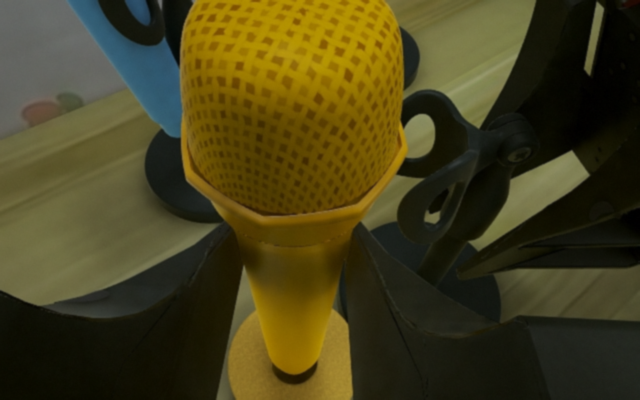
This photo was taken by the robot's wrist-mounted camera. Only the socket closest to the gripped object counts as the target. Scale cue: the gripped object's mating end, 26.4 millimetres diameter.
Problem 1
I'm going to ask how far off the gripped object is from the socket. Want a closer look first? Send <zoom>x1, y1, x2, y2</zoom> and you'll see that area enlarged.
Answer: <zoom>200, 260, 340, 400</zoom>
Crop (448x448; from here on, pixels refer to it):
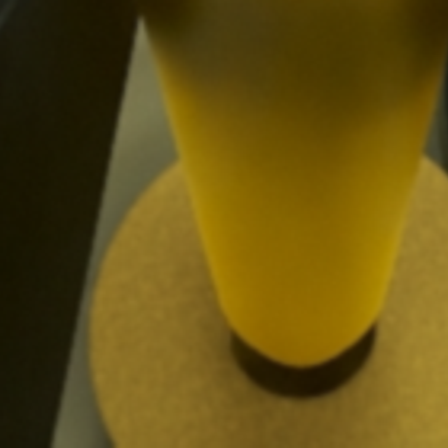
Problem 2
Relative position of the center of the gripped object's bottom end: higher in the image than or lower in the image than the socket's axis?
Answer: higher
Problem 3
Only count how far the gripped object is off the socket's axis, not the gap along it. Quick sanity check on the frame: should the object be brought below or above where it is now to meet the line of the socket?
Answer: Below
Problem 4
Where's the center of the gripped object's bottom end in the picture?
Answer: [302, 299]
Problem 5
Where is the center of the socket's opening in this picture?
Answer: [301, 317]
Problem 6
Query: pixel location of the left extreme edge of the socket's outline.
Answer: [225, 316]
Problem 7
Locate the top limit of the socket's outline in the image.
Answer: [304, 240]
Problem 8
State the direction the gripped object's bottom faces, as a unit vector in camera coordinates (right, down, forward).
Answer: [-0.05, 0.54, 0.84]
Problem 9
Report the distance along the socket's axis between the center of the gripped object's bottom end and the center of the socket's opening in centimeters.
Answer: Hard to tell from nearly end-on: probably 0 to 2.8 cm. A side view would settle it.
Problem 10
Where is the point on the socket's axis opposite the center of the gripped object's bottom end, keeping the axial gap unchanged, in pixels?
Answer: [301, 312]
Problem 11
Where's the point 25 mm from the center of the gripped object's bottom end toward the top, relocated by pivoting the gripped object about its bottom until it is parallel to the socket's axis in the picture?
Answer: [301, 262]
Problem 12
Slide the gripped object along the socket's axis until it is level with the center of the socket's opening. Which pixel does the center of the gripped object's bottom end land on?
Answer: [302, 304]
